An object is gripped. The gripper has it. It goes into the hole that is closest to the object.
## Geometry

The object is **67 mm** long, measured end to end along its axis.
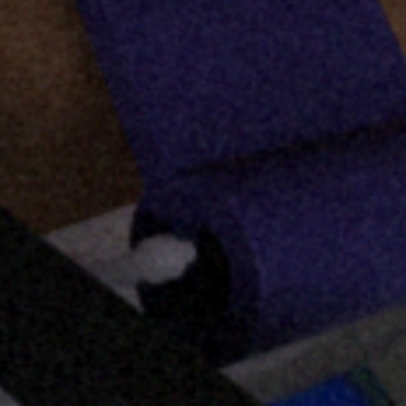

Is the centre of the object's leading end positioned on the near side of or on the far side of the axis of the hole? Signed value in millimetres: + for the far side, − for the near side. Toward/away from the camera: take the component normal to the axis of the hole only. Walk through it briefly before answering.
Leading end at (187, 251), hole at (191, 271)
Gap along the axis ≈ 2.0 mm
Pushed straight in, it lands at (203, 246)
Its miss has a component of 17.4 px to the near side
Scale that way ≈ 6.38 px/mm
Offset = 17.4 / 6.38 = 2.7 mm
Answer: -2.7

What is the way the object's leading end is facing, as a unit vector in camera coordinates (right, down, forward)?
[0.66, -0.14, 0.74]

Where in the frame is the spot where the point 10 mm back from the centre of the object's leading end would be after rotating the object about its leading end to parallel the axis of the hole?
(106, 273)
